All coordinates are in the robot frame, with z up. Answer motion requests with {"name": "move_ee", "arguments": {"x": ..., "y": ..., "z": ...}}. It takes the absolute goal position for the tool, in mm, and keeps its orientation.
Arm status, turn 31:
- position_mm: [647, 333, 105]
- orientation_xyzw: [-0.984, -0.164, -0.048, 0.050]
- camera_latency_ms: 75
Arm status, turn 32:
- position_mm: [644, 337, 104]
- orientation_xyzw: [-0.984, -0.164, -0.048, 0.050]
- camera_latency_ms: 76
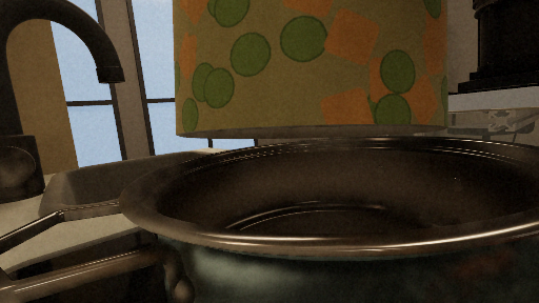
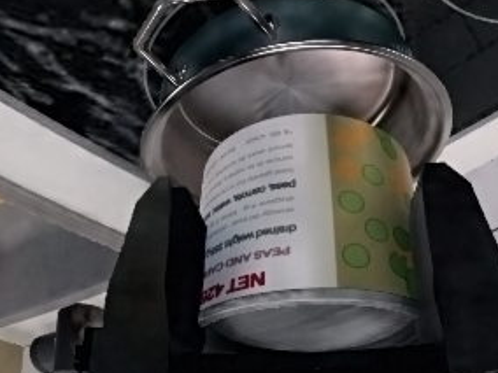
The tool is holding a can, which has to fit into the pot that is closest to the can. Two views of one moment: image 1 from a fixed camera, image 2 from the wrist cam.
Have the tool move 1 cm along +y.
{"name": "move_ee", "arguments": {"x": 644, "y": 347, "z": 104}}
